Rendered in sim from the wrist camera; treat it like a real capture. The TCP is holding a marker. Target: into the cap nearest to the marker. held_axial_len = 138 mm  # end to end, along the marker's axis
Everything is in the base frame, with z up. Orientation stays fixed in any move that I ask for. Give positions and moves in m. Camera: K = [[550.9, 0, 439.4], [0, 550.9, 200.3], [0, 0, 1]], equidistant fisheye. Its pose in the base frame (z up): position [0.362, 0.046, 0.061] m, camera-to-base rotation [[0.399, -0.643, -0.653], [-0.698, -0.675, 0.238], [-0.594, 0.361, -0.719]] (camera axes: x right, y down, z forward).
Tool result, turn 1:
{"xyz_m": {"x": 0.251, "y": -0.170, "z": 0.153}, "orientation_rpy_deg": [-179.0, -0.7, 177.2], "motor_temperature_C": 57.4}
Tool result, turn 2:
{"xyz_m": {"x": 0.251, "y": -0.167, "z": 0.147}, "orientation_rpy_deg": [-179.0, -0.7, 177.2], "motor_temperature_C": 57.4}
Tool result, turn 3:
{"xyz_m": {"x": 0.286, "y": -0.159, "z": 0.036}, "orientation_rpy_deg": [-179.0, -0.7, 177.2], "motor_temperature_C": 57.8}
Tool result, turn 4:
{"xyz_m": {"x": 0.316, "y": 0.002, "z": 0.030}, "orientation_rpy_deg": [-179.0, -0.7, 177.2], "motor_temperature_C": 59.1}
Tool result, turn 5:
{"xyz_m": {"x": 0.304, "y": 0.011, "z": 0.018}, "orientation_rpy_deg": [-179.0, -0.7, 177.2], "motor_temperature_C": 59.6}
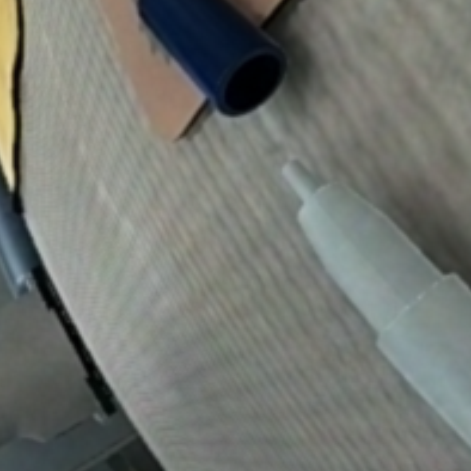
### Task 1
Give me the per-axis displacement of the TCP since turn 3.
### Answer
{"x": 0.018, "y": 0.170, "z": -0.018}
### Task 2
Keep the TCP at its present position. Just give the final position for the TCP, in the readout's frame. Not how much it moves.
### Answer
{"x": 0.304, "y": 0.011, "z": 0.018}
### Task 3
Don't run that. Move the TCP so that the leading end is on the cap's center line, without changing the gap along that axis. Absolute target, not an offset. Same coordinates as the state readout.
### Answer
{"x": 0.302, "y": 0.011, "z": 0.010}
